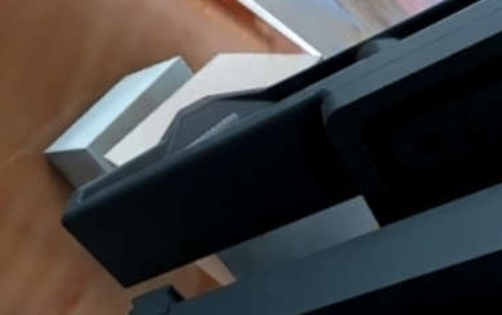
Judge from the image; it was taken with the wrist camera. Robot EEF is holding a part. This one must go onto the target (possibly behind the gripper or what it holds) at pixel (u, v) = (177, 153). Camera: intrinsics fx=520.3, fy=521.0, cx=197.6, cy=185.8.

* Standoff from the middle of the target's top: 22.3 mm
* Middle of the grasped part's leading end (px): (205,161)

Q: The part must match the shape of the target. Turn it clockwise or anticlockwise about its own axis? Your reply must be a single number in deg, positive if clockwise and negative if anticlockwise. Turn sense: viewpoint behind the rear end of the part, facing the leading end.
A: 0

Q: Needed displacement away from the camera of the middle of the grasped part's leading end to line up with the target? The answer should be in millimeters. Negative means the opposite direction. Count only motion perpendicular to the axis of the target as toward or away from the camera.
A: 0.4

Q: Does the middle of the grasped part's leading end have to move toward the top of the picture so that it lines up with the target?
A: Yes

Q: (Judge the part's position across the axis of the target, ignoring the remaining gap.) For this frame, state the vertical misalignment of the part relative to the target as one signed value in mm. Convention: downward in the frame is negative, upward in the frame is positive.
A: -3.9 mm
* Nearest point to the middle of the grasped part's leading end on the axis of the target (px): (206,151)
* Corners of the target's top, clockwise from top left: (82,147), (180,54), (255,157), (175,251)
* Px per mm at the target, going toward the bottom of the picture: 2.3
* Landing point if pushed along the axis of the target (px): (177,162)

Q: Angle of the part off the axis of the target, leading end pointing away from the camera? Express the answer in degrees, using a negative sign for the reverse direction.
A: 6

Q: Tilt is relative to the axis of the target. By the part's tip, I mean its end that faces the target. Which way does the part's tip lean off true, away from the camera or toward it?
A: Away

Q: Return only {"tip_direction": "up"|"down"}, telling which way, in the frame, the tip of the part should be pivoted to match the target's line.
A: {"tip_direction": "down"}

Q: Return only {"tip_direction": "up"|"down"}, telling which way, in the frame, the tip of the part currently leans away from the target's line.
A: {"tip_direction": "up"}
